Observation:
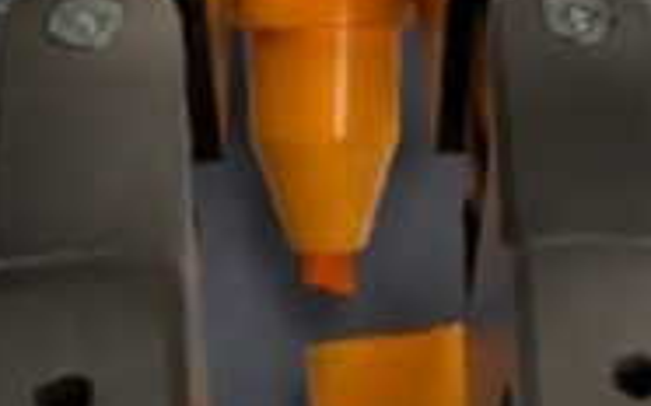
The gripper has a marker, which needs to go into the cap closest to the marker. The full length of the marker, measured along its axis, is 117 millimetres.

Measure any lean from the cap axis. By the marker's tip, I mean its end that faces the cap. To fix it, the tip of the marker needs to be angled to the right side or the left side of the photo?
It needs to be angled to the right side.
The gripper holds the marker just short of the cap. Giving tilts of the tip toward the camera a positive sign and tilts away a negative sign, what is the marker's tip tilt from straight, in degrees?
-13°
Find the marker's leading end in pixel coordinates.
[333, 299]
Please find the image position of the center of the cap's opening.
[389, 335]
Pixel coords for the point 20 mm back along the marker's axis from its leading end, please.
[329, 90]
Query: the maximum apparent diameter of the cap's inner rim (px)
144 px
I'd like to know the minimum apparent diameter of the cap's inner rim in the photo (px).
5 px
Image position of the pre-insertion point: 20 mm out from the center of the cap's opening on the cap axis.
[360, 128]
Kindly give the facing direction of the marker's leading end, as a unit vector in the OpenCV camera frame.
[0.01, 0.99, 0.11]
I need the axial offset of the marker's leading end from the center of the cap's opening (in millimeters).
4.2 mm
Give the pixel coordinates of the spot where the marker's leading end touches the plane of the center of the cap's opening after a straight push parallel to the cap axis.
[339, 342]
